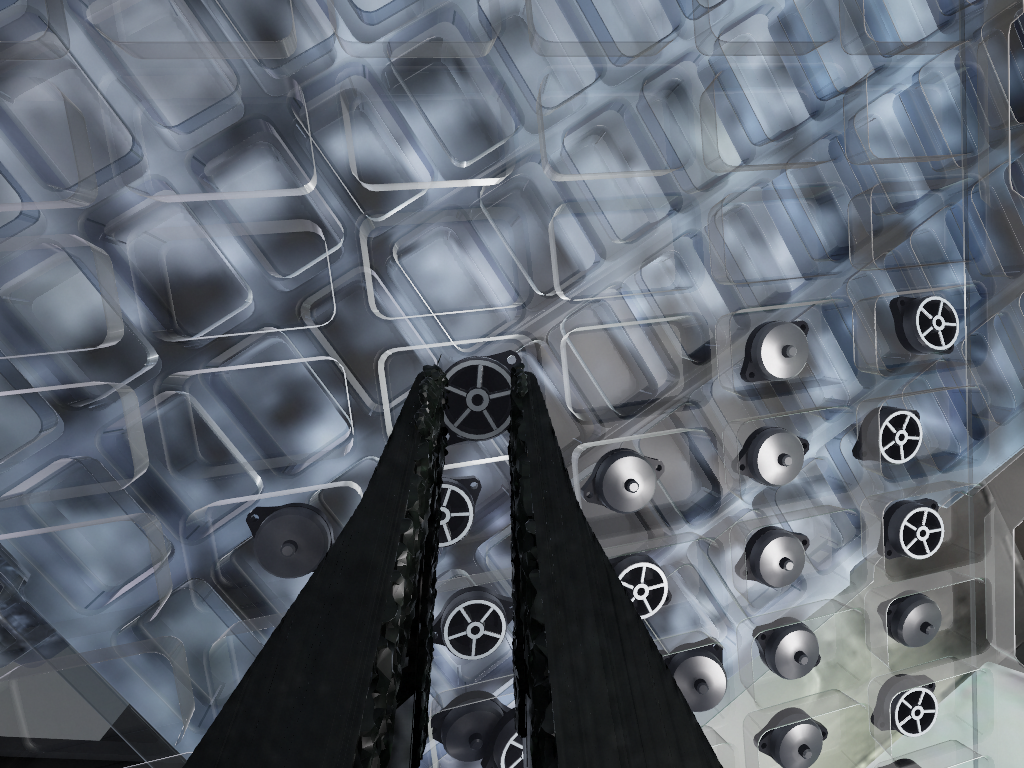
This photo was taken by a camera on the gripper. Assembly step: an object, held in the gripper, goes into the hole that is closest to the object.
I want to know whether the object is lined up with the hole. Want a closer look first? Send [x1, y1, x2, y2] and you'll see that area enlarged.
[320, 210, 660, 550]
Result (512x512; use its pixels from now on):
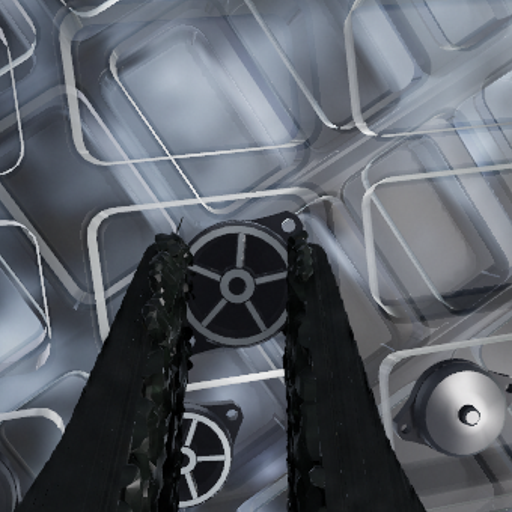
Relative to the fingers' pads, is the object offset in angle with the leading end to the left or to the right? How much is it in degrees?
0 degrees
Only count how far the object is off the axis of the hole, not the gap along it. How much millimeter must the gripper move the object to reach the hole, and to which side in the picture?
2.1 mm to the left
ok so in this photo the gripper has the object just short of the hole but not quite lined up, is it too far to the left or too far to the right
too far to the right
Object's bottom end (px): (238, 281)
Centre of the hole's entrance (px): (216, 272)
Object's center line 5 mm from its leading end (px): (237, 284)
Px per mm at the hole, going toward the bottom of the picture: 5.8
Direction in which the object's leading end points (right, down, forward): [-0.03, -0.06, 1.00]
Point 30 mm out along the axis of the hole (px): (237, 292)
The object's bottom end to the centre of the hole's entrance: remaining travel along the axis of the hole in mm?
Can't tell exactly when looking along the axis: roughly 3 to 17 mm. A side view would help.
